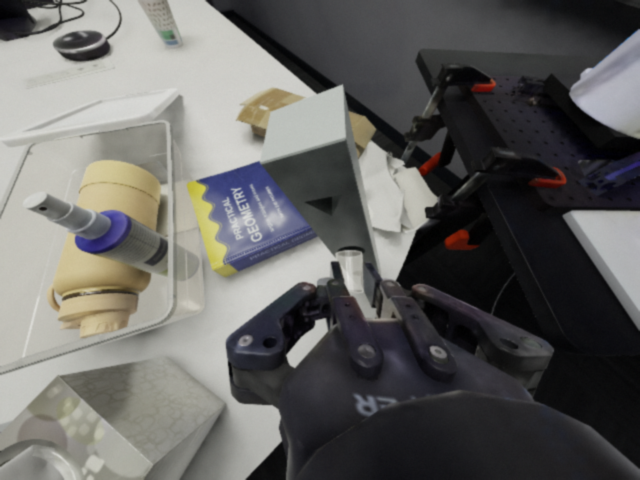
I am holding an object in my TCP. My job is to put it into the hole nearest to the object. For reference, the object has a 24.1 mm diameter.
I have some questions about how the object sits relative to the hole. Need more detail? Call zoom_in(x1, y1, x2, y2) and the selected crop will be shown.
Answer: zoom_in(300, 220, 400, 320)
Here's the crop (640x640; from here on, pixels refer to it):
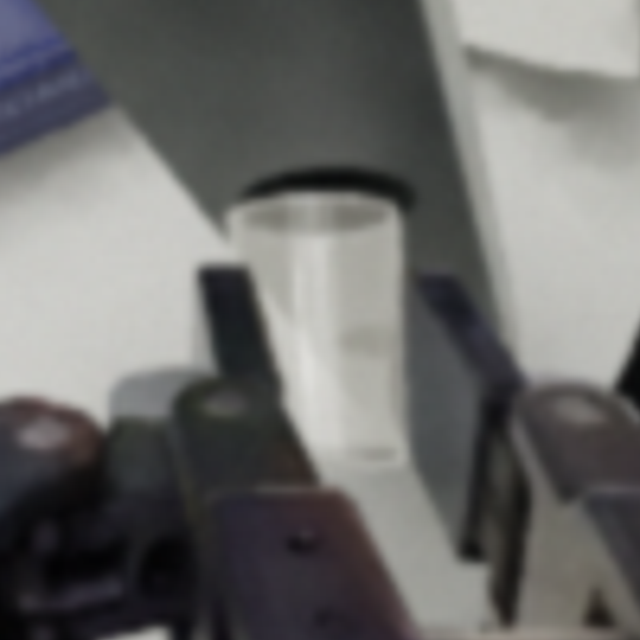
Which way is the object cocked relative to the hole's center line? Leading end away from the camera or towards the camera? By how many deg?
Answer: Towards, 6°
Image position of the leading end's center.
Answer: [312, 215]
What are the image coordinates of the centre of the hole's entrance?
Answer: [326, 202]
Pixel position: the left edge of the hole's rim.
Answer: [237, 206]
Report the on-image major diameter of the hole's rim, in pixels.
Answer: 179 px
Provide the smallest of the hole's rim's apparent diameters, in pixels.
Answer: 65 px
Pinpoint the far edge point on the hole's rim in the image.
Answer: [327, 233]
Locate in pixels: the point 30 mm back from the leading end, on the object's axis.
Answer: [322, 431]
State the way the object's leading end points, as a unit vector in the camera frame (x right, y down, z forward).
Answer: [0.01, -0.94, 0.33]
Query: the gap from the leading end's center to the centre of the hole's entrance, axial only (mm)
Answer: 2.0 mm
